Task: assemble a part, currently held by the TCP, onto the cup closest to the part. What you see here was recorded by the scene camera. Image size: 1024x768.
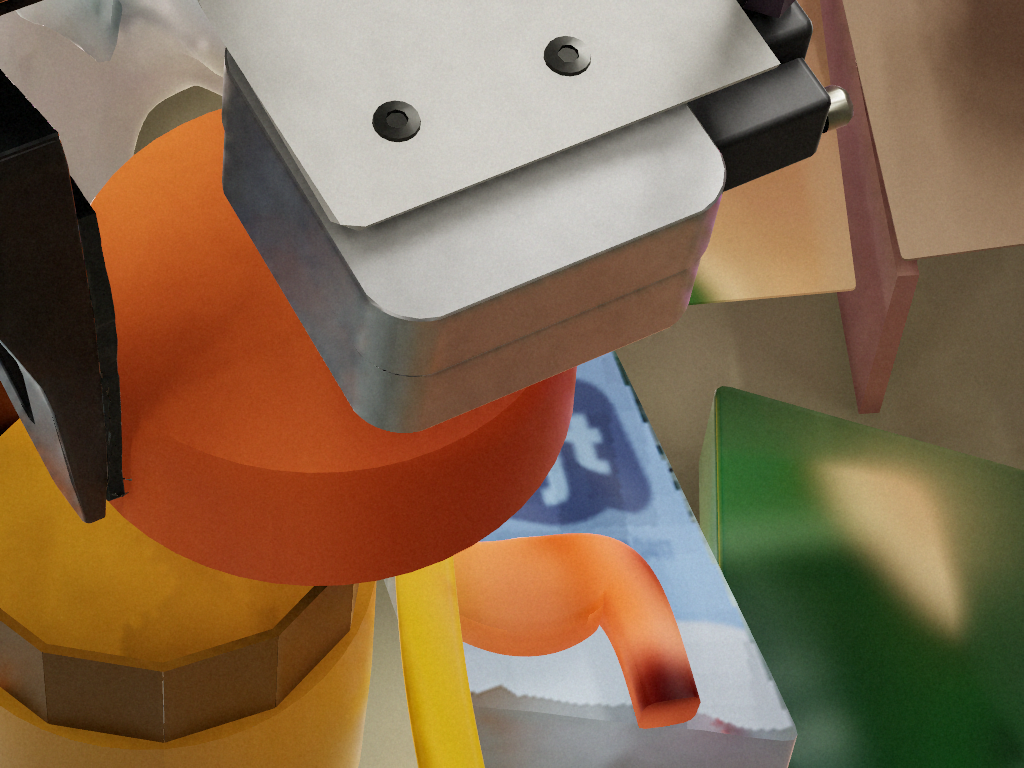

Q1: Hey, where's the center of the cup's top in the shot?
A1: (148, 473)
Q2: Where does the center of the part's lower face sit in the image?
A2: (319, 382)
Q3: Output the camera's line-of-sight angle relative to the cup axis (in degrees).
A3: 32.0
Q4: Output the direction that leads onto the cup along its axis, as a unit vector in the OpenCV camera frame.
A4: [-0.07, 0.55, 0.83]
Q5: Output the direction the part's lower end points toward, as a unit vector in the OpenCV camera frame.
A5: [-0.04, 0.62, 0.78]
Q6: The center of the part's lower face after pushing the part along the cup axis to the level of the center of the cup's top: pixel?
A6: (316, 442)
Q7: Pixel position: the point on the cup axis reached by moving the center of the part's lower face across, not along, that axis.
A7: (146, 413)
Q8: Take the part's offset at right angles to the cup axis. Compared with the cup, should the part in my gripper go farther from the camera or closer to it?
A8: It should go closer to the camera.
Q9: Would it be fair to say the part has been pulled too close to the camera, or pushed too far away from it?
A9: pushed
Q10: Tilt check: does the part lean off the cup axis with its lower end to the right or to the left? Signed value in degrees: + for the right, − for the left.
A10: 1.7
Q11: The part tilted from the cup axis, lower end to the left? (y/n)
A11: No
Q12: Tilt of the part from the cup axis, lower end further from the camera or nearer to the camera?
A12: Nearer
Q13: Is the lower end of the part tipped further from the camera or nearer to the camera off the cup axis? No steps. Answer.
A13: Nearer
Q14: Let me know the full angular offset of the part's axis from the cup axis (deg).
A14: 5.3
